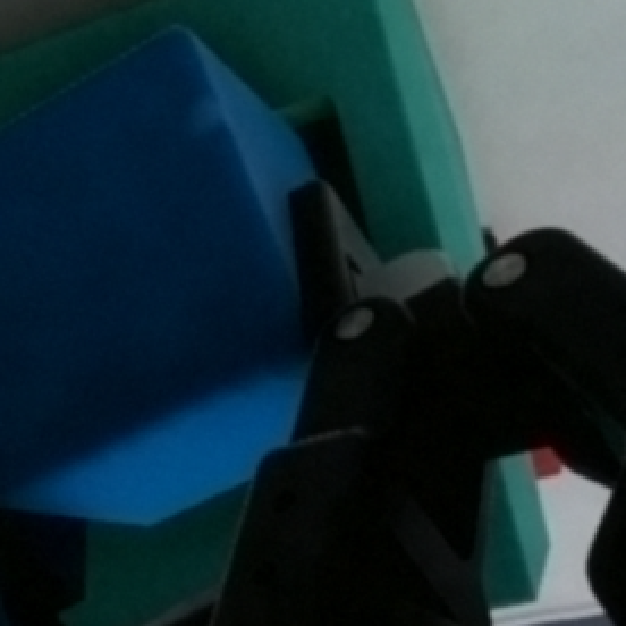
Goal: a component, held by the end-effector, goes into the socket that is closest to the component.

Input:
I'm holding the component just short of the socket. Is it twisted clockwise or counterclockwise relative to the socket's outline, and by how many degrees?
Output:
Counterclockwise, 11 degrees.
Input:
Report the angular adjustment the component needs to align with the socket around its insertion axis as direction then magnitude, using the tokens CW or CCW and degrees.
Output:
CW 11
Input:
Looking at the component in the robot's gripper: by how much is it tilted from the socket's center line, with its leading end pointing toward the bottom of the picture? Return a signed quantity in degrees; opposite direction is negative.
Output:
16
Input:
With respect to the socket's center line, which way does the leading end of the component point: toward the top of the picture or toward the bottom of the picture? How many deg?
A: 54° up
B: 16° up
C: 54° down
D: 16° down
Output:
D
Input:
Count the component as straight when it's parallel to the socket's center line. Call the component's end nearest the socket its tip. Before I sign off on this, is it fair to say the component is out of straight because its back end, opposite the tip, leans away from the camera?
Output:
Yes
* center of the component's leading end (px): (224,331)
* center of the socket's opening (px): (230,281)
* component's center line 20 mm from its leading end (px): (174,307)
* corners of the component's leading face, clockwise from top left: (55,268), (300,134), (416,404), (147,529)
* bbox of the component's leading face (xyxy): [55, 134, 416, 529]
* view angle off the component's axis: 25°
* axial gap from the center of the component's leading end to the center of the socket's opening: 8 mm
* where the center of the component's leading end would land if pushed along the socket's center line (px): (238,327)
